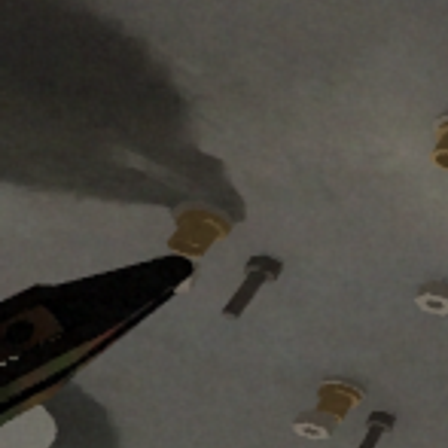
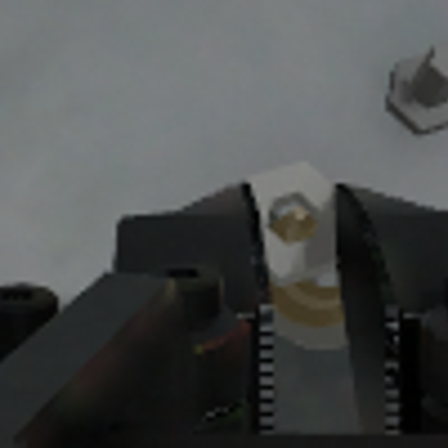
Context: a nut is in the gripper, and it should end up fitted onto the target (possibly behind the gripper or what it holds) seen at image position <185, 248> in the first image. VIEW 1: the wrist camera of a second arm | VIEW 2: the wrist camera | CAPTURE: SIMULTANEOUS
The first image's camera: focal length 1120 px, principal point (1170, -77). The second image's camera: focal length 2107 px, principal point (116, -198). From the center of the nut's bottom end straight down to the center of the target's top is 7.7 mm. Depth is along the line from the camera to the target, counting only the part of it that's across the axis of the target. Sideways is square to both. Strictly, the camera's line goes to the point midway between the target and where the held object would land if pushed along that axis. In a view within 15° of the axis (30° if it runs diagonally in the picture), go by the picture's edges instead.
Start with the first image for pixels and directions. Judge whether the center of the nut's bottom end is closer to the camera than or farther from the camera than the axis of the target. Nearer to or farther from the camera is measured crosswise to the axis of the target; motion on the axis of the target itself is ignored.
closer

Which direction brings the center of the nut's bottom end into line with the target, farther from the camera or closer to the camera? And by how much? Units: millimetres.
farther, 4.8 mm

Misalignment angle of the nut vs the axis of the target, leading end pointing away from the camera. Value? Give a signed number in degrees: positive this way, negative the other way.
4

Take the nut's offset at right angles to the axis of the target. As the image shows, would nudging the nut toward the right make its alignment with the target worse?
Yes

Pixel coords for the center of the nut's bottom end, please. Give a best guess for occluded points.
(177, 266)

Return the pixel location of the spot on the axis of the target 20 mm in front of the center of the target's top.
(137, 307)

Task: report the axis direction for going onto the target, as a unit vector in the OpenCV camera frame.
[0.00, -0.63, 0.77]

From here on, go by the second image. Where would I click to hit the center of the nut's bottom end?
(290, 229)

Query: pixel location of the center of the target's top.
(326, 254)

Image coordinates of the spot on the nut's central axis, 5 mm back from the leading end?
(292, 218)

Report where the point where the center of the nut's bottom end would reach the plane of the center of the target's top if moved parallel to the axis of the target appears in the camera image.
(283, 241)

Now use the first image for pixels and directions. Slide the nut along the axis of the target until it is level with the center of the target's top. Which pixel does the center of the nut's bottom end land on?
(195, 243)

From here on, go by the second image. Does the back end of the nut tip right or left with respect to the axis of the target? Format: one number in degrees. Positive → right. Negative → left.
-4
